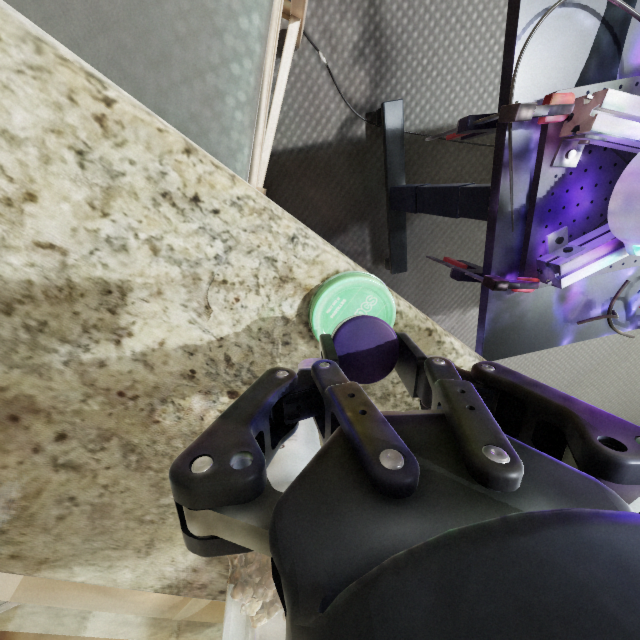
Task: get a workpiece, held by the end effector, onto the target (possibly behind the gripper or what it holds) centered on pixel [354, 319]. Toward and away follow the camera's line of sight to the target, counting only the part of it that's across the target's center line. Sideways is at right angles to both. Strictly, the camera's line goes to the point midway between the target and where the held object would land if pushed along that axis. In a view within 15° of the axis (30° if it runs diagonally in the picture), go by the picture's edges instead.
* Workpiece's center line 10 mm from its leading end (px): (364,349)
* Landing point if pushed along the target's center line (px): (342,313)
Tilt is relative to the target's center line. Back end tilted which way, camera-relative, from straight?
Toward the camera.
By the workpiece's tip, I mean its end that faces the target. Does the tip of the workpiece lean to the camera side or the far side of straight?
It leans to the far side, by 22°.
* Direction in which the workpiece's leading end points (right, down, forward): [-0.05, -0.06, 1.00]
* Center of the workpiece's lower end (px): (360,346)
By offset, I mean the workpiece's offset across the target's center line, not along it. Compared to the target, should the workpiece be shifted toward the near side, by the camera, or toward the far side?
Toward the far side, 9.8 mm.
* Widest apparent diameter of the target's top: 88 px
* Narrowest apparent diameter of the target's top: 76 px
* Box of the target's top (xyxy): [311, 277, 396, 356]
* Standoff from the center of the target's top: 5.16 cm
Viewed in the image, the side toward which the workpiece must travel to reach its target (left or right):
Right
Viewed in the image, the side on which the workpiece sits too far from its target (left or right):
Left
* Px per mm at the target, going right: 1.3
